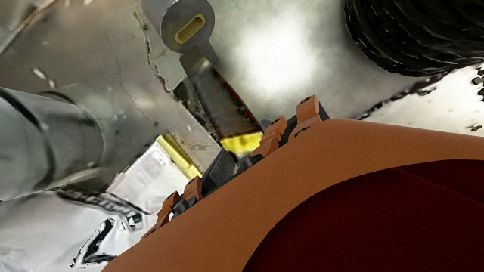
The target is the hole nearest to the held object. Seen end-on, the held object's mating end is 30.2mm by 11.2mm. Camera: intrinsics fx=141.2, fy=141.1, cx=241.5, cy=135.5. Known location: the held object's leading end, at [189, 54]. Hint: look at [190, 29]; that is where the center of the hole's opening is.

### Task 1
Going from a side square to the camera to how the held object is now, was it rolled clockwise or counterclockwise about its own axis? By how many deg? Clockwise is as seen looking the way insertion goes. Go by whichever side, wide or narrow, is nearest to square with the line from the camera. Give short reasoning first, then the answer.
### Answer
Across its leading end, its midline runs from [180, 62] to [198, 46]
Square to the camera, that would run from [179, 60] to [199, 47]
So it's rolled about 10° counterclockwise
Final answer: 10° counterclockwise

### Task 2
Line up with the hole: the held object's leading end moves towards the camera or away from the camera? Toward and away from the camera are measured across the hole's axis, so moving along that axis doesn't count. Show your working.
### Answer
Leading end at [189, 54], hole at [190, 29]
Gap along the axis ≈ 12.0 mm
Pushed straight in, it lands at [183, 46]
Its miss has a component of 9.3 px away from the camera
Scale that way ≈ 0.73 px/mm
Offset = 9.3 / 0.73 = 12.7 mm
Final answer: towards

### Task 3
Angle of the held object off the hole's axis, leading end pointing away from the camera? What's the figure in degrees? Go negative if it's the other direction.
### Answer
6

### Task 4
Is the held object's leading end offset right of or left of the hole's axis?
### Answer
left

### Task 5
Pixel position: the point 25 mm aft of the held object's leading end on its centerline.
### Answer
[200, 70]

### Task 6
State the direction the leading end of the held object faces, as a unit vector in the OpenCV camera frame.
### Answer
[-0.54, -0.83, 0.13]

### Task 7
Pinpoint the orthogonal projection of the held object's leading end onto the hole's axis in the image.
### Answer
[196, 38]

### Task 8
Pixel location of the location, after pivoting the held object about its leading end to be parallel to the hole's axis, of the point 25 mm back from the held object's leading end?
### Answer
[201, 71]
